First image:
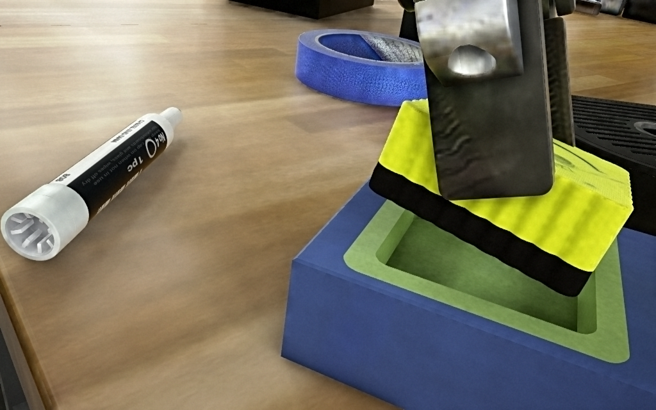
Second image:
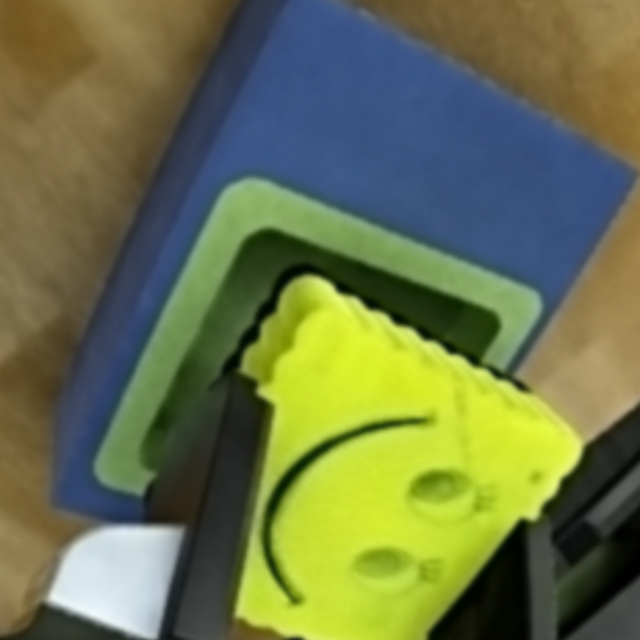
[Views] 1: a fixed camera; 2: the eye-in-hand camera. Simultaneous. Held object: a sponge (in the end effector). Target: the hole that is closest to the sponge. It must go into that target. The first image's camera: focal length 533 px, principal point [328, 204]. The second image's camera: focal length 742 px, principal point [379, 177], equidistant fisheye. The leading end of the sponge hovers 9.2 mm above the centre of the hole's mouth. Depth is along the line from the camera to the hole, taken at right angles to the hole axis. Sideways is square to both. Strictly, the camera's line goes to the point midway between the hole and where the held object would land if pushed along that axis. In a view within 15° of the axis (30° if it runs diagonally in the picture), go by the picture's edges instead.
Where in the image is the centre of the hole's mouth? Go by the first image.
[493, 244]
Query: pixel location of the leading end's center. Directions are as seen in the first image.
[485, 215]
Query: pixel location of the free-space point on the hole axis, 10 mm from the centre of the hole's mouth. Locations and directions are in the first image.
[503, 212]
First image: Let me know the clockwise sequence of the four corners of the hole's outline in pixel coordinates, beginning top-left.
[423, 182], [593, 232], [597, 339], [370, 259]
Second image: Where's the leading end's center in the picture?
[340, 450]
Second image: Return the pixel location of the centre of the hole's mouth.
[321, 395]
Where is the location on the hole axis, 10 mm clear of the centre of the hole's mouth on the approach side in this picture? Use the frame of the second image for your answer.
[337, 432]
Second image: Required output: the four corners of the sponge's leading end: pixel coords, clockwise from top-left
[292, 251], [534, 387], [380, 597], [135, 502]
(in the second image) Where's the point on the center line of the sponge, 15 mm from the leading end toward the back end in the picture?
[361, 498]
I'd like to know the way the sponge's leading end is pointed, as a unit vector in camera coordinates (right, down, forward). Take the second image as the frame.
[-0.26, -0.16, 0.95]
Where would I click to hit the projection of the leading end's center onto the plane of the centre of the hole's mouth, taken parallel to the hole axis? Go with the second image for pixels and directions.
[326, 416]
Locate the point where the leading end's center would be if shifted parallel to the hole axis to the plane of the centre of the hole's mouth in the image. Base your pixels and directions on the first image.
[476, 245]
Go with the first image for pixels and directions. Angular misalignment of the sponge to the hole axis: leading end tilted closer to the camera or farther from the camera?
closer
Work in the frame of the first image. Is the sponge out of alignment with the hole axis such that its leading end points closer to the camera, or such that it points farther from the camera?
closer
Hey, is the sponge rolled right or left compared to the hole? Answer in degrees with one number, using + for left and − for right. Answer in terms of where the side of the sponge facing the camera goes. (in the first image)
+7
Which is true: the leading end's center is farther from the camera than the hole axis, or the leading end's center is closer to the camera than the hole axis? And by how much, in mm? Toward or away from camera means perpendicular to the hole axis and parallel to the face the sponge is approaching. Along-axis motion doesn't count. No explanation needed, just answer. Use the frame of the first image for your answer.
3.0 mm closer
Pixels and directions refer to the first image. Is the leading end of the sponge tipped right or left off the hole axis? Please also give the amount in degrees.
9° left
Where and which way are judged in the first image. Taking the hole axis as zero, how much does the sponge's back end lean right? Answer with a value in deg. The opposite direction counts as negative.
+9
